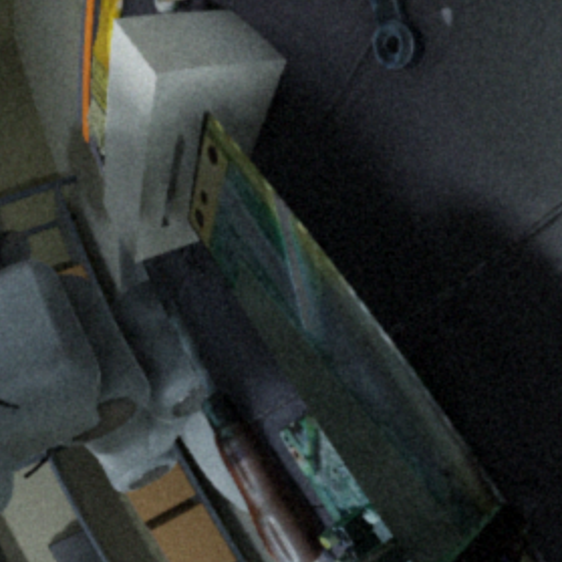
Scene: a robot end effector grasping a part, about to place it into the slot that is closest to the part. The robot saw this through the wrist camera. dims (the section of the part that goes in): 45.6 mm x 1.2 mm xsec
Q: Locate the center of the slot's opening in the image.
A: (172, 185)
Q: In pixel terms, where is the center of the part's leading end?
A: (195, 169)
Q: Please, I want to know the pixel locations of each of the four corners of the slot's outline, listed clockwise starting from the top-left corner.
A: (177, 135), (186, 133), (168, 225), (161, 227)
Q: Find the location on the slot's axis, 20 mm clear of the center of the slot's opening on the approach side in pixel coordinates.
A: (198, 226)
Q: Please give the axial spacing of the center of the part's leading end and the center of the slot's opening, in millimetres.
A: 10.1 mm
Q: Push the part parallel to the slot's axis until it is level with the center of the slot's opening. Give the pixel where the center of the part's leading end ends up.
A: (181, 149)
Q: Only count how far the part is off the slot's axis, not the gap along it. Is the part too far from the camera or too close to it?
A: Too close to the camera, by 14.2 mm.
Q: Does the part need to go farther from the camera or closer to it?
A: Farther from the camera, by 14.2 mm.
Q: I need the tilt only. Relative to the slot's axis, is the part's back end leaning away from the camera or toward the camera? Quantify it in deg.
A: toward, 7°
